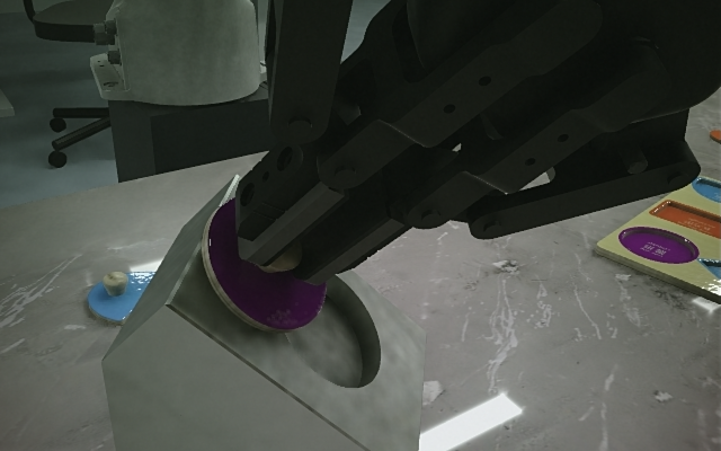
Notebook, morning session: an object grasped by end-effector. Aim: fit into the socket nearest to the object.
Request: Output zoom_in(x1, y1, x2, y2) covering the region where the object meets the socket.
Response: zoom_in(0, 11, 440, 451)
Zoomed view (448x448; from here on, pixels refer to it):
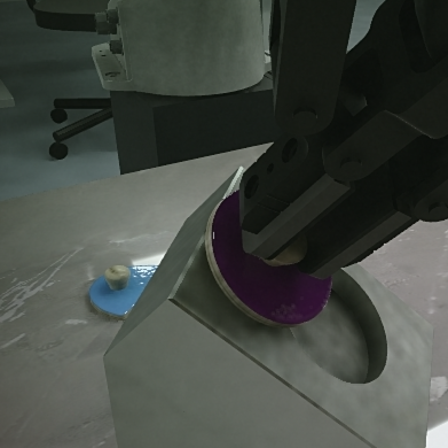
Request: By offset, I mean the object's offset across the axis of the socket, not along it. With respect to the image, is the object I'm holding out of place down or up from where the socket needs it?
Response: up
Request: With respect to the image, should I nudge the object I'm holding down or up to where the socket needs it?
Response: down
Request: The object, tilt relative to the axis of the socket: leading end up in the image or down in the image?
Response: up
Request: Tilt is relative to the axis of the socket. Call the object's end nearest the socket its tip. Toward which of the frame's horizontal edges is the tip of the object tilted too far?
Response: Toward the top edge
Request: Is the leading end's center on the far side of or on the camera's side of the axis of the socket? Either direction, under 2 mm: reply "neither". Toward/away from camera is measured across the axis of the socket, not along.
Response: camera's side
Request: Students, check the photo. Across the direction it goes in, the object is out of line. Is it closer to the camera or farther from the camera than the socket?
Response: Closer
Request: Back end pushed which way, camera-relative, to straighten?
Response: Away from the camera.
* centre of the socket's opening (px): (336, 317)
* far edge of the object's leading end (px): (309, 231)
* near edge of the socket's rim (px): (302, 349)
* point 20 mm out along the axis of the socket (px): (382, 284)
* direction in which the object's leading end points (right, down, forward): [-0.68, 0.43, 0.59]
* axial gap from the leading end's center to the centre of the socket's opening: 4 mm
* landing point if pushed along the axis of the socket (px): (260, 264)
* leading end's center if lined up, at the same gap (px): (344, 311)
